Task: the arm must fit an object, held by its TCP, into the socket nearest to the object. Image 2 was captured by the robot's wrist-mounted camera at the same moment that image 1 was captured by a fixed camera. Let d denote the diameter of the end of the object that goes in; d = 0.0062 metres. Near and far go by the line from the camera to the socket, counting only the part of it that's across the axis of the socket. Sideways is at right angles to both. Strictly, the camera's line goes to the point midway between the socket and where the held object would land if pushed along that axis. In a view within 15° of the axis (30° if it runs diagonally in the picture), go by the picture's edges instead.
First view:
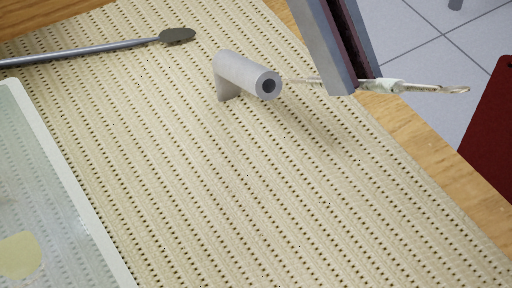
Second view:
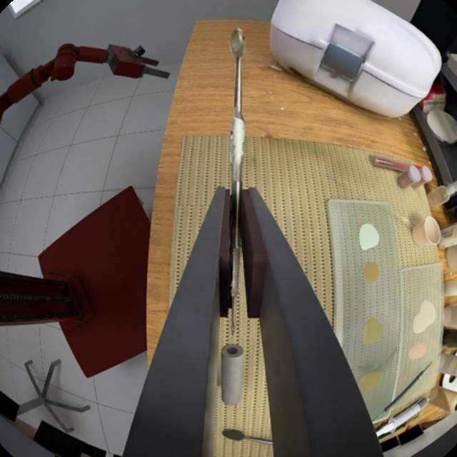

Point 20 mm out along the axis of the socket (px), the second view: (232, 329)
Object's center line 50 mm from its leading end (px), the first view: (322, 82)
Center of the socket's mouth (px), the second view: (232, 350)

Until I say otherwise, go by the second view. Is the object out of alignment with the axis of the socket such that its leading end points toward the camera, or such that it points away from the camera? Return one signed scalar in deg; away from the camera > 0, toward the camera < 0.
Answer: 12.2

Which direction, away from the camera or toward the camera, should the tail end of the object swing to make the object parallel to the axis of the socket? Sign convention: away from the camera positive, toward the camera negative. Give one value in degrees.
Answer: 12.2
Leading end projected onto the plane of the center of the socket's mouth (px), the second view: (232, 358)
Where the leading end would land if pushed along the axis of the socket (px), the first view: (264, 71)
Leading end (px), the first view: (281, 80)
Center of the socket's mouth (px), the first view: (268, 85)

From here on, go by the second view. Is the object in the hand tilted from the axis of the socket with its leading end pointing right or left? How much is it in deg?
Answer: Left, 0.2°
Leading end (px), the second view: (232, 336)
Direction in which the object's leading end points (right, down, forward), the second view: [-0.01, 0.93, 0.37]

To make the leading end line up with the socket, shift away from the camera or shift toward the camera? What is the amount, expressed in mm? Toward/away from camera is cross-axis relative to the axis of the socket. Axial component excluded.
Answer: Away, 8.2 mm

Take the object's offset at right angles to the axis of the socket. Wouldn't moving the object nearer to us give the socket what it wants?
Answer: No
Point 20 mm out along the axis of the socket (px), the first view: (285, 94)

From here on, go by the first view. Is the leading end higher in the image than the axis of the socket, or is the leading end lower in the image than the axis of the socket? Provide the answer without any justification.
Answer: Higher
